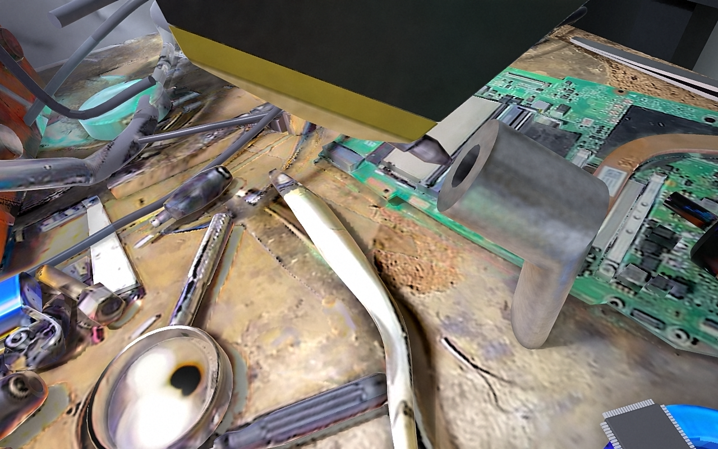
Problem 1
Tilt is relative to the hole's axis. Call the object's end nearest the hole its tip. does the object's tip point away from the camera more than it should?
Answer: yes
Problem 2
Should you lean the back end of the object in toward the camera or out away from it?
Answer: away
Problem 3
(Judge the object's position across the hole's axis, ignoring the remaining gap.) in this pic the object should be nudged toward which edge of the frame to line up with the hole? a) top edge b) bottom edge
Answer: a
